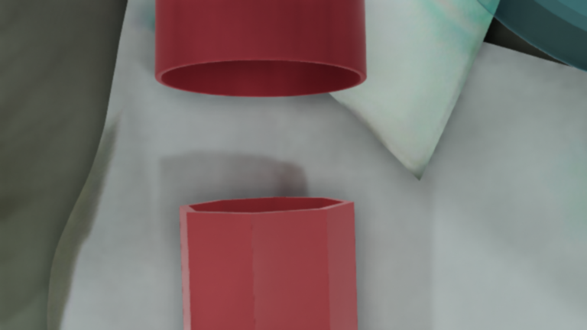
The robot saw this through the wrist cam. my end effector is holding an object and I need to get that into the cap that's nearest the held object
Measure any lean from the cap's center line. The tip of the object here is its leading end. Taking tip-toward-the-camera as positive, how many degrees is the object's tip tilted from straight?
2.2 degrees

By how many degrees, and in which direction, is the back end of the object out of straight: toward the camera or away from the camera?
2.2°, away from the camera
